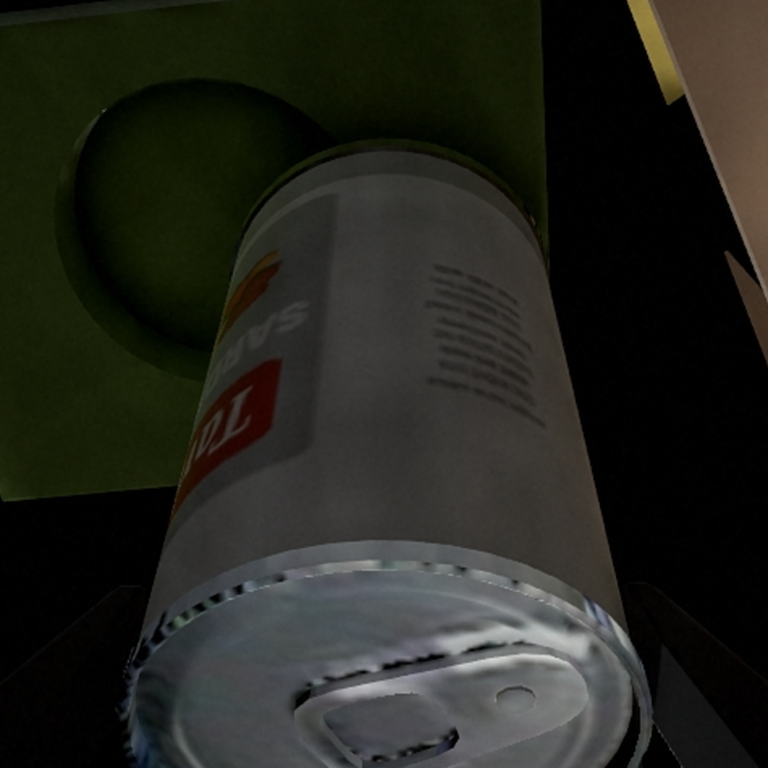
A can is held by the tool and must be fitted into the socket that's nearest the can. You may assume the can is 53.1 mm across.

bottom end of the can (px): (390, 290)
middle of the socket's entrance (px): (216, 244)
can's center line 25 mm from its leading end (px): (389, 377)
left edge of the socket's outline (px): (54, 201)
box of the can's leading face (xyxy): [232, 138, 548, 414]
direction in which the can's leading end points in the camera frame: [-0.01, -0.64, 0.77]
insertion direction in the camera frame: [-0.01, -0.52, 0.85]
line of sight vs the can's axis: 31°
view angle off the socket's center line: 23°
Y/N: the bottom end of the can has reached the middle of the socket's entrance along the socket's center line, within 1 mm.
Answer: no
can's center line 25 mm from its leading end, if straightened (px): (388, 357)
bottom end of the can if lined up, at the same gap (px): (206, 265)
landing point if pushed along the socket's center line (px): (391, 268)
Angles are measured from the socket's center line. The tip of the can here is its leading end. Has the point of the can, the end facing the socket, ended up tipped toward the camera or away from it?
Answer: Toward the camera
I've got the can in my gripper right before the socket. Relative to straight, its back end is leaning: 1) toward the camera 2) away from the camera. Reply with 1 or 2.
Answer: 2
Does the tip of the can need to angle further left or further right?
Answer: Further right
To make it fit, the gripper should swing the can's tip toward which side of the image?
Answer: Right
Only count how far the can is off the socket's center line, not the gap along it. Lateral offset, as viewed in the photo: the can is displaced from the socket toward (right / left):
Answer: Right
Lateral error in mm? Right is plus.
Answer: 31 mm
